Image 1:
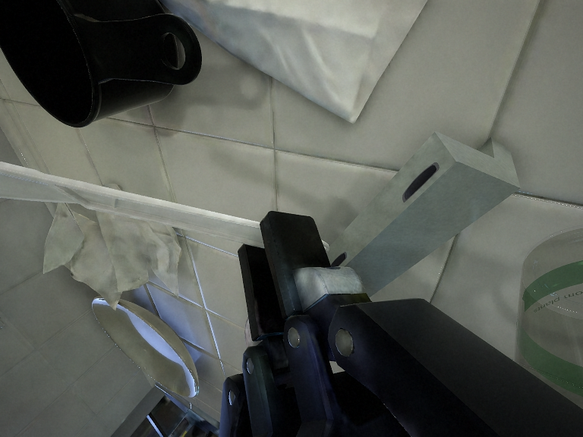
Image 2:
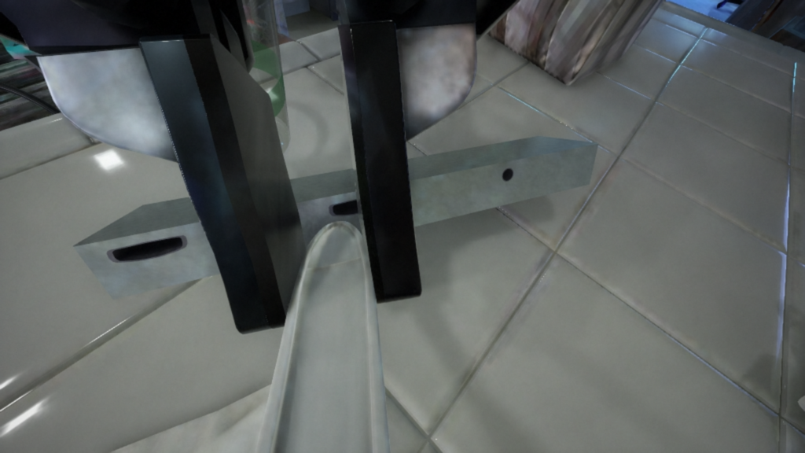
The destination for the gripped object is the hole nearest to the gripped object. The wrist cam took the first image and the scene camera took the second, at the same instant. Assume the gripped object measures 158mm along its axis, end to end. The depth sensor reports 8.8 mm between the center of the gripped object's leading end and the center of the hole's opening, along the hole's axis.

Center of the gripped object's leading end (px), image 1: (328, 250)
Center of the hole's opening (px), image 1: (336, 263)
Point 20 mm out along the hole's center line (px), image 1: (298, 255)
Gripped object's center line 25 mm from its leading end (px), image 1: (278, 239)
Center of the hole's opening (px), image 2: (357, 206)
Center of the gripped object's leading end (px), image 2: (336, 224)
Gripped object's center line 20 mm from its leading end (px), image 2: (334, 258)
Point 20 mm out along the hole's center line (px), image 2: (371, 233)
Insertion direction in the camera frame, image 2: [-0.31, -0.39, 0.87]
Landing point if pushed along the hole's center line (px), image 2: (333, 213)
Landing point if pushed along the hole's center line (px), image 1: (344, 253)
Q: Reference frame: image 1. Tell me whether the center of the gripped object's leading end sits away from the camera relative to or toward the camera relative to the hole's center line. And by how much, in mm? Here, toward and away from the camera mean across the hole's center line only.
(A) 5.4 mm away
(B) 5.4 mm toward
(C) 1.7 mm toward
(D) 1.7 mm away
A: B
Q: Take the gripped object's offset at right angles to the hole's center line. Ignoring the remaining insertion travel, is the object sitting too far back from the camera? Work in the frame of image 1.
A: No.
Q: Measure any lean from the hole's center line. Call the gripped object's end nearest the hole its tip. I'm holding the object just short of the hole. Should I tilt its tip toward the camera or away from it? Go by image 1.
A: Toward the camera.
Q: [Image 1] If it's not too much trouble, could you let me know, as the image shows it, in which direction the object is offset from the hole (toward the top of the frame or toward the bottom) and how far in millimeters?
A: Toward the top of the frame, 5.0 mm
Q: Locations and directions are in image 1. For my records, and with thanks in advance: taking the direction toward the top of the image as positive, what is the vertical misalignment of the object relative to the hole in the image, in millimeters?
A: +5.0 mm
